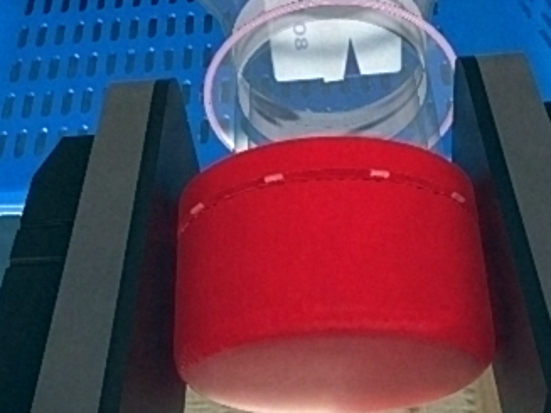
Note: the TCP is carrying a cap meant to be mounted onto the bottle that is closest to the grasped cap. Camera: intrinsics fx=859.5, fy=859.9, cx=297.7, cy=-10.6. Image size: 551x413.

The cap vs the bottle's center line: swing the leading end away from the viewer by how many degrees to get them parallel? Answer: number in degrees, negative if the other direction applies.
13

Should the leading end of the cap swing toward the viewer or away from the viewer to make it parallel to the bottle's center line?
away

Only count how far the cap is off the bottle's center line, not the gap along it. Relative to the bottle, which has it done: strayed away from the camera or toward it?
toward

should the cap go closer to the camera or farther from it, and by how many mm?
farther from the camera, 5.8 mm

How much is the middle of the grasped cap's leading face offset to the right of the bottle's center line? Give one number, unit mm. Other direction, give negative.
-1.6

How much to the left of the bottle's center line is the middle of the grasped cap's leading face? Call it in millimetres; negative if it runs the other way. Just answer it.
1.6

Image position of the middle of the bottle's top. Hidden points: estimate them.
(341, 204)

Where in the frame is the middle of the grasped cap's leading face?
(326, 208)

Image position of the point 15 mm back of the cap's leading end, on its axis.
(334, 358)

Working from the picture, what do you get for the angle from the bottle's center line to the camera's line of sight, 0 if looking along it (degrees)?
52 degrees

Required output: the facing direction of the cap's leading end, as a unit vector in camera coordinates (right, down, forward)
[-0.03, -0.78, 0.63]

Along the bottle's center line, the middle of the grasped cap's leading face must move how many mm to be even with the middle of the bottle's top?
4.8 mm

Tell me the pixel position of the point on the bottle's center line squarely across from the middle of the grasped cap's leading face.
(344, 240)

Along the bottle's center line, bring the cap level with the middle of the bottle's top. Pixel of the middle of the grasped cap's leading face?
(324, 171)

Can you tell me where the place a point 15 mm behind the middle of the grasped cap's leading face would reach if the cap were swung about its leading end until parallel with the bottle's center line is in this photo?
(335, 342)
